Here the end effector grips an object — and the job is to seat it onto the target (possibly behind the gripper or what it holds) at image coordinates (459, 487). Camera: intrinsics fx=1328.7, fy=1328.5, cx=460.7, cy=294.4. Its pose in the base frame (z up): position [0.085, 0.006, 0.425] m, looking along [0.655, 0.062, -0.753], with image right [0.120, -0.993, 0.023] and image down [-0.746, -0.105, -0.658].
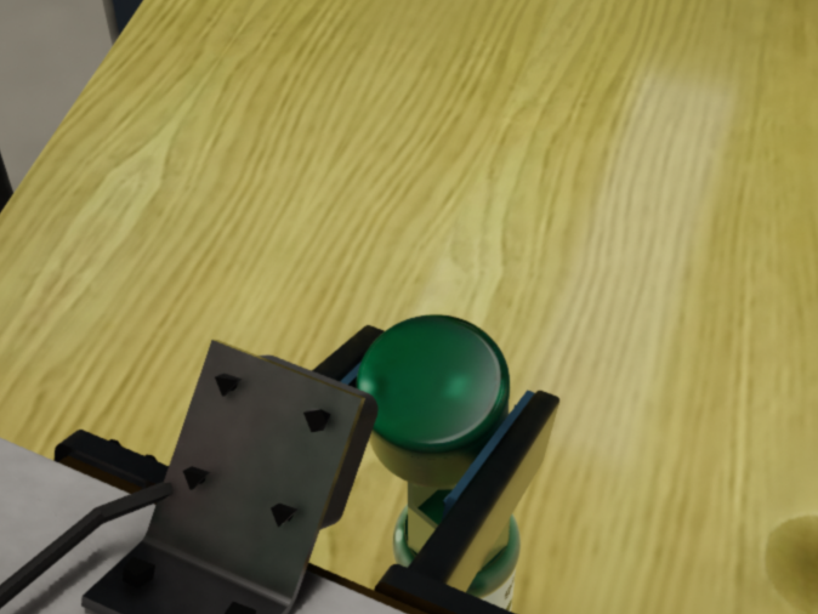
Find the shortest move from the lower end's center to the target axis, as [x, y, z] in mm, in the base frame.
[3.3, -5.6, 0.0]

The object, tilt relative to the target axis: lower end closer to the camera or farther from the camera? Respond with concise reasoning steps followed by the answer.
If it were straight, the object would be seen about 36° from end-on
It's seen about 25° from end-on
Its tail end leans 36 - 25 = 11° closer to the camera, so its lower end points farther from the camera
Answer: Farther

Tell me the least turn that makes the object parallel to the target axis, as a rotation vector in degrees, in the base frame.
[2, 12, 0]

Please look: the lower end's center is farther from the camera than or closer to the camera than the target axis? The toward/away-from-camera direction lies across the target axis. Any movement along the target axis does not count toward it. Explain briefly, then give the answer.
Lower end at (437, 421), target at (459, 487)
Gap along the axis ≈ 32.9 mm
Pushed straight on, it lands at (436, 495)
Its miss has a component of 8.8 px closer to the camera
Scale that way ≈ 3.25 px/mm
Offset = 8.8 / 3.25 = 2.7 mm
Answer: Closer

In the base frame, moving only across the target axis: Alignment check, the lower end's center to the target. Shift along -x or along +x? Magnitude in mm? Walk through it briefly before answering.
Move right ≈ 5.9 mm, along [0.10, -0.99, 0.00]
Move farther from the camera ≈ 2.7 mm, along [0.99, 0.10, 0.00]
x: 5.9 × 0.1 + 2.7 × 0.99 = 3.3 mm
Answer: 3.3 mm +x

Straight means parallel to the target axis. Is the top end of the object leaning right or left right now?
Left

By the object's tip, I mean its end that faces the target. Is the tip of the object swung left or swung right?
It's swung right.

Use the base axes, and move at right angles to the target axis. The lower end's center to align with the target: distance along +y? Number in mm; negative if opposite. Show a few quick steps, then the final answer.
Move right ≈ 5.9 mm, along [0.10, -0.99, 0.00]
Move farther from the camera ≈ 2.7 mm, along [0.99, 0.10, 0.00]
y: 5.9 × -0.99 + 2.7 × 0.1 = -5.6 mm
Answer: -5.6
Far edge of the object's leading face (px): (439, 357)
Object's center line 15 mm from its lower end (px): (434, 394)
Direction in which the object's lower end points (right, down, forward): [0.04, 0.50, 0.87]
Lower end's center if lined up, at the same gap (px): (462, 412)
